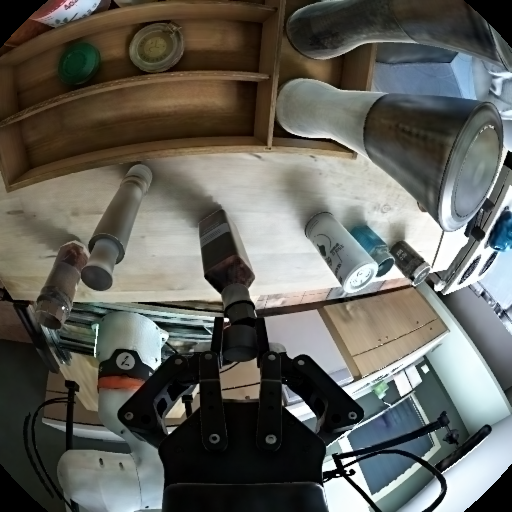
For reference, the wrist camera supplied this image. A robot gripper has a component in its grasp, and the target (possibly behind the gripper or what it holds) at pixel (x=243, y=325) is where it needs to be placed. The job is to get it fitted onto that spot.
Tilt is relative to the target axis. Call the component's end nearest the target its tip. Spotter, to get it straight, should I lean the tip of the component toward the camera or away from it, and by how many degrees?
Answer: Toward the camera, 3.1°

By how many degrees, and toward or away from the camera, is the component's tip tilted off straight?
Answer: 3.1 degrees, away from the camera.

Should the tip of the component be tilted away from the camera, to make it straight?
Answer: No

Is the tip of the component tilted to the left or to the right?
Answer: The tip is tilted to the right.

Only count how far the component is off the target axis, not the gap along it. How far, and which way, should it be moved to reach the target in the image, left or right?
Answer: 5 mm right

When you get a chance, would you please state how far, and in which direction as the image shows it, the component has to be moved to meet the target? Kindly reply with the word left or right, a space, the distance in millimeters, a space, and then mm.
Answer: right 5 mm
